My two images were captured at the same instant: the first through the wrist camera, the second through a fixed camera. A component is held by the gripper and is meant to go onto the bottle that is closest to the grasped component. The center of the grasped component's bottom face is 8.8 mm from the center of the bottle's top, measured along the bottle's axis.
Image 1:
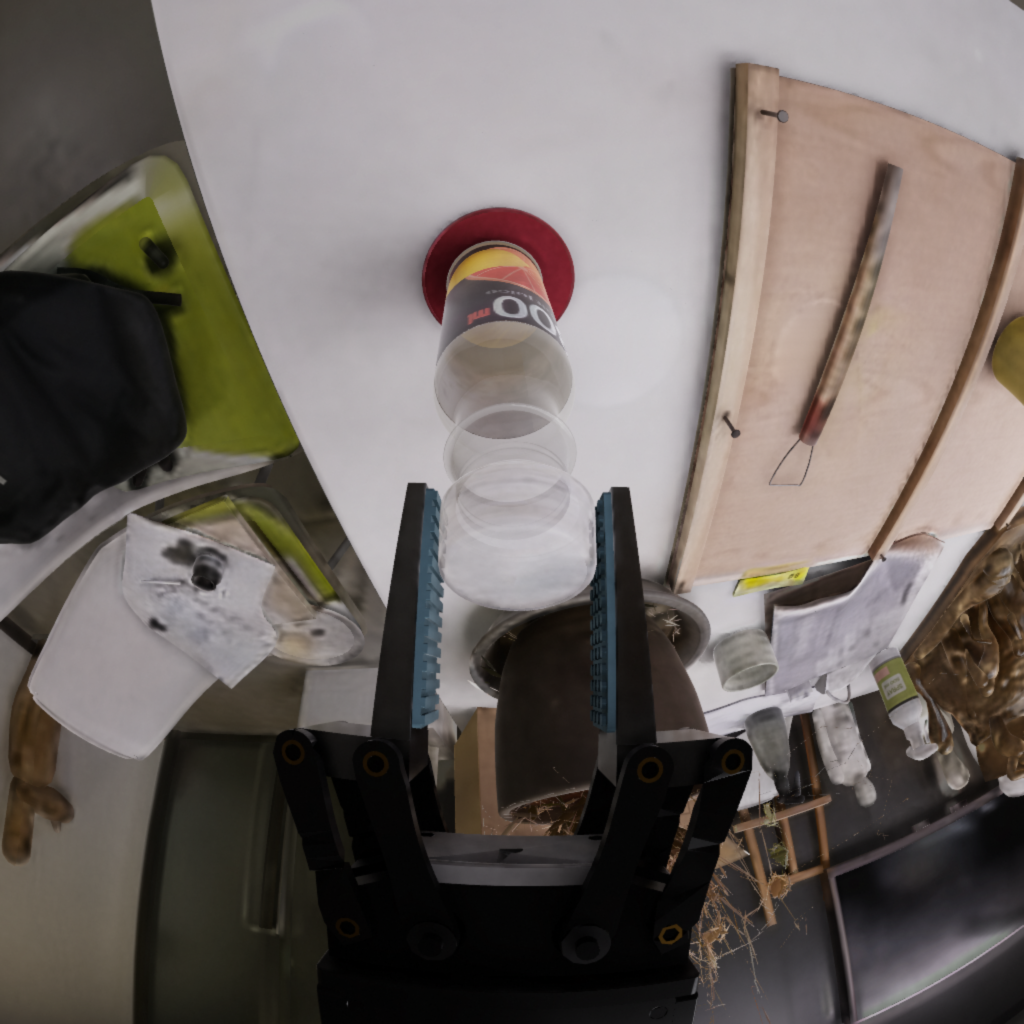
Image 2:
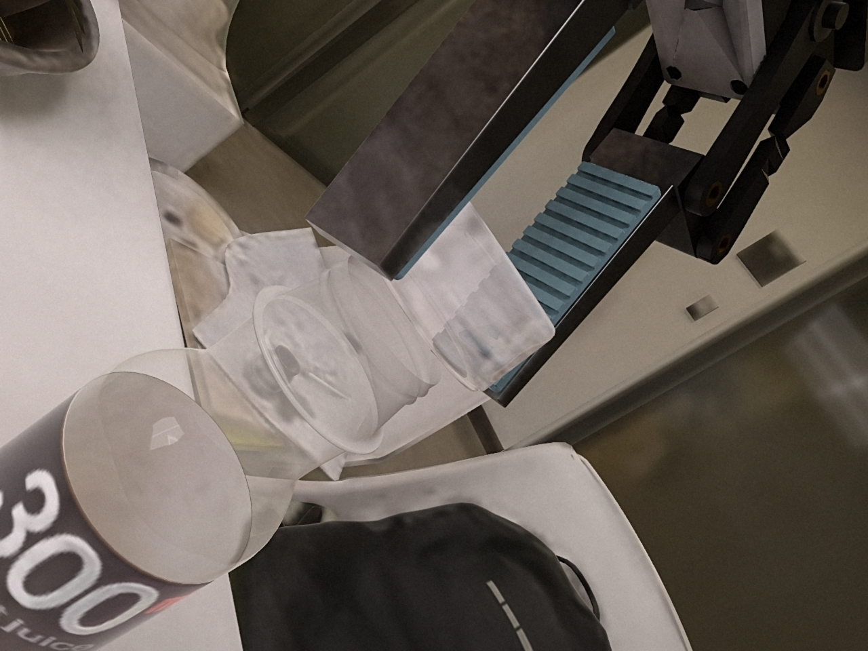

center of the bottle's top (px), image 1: (513, 495)
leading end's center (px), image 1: (517, 513)
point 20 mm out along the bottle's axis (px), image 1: (518, 547)
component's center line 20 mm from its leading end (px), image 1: (517, 574)
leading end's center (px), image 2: (419, 307)
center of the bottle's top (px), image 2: (384, 326)
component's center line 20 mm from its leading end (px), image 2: (501, 251)
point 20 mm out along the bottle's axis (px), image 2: (463, 273)
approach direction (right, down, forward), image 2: [-0.81, 0.53, 0.23]
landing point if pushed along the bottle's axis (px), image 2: (385, 330)
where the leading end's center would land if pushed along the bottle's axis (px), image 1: (515, 491)
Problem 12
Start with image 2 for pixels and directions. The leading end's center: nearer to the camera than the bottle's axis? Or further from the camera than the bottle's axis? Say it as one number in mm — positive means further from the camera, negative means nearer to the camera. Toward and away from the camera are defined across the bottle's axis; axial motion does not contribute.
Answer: -1
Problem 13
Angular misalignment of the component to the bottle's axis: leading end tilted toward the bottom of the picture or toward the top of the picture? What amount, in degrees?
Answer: down, 1°
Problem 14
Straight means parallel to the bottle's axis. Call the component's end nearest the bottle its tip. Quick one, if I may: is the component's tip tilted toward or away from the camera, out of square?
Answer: Toward
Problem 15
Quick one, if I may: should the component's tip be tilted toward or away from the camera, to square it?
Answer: Away
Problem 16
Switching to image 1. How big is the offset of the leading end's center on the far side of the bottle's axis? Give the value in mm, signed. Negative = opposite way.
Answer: -2
